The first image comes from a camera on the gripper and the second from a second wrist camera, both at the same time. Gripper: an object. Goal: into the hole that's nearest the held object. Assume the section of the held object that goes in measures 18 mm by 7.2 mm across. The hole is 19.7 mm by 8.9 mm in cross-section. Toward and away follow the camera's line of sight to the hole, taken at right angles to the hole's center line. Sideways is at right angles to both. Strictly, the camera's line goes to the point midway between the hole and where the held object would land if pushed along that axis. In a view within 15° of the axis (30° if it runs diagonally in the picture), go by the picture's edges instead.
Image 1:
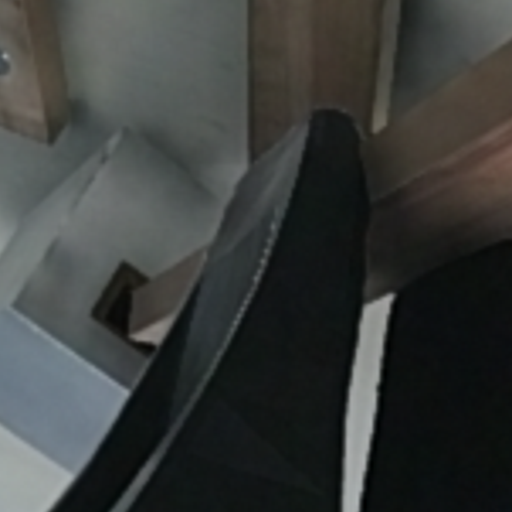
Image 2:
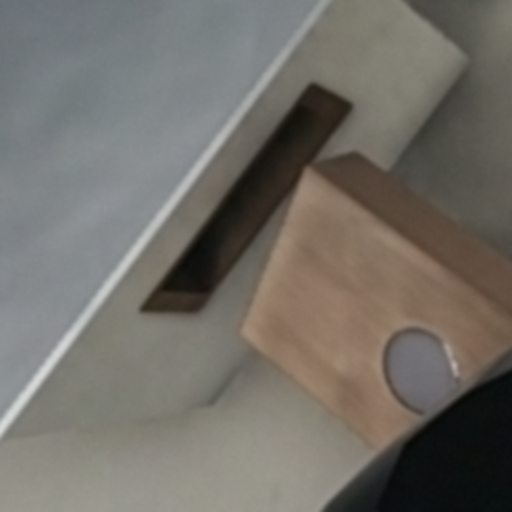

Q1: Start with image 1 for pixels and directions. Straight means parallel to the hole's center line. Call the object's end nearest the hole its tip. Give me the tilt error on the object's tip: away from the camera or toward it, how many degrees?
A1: Away from the camera, 5°
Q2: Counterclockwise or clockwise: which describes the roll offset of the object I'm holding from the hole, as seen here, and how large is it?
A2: Counterclockwise, 25°.
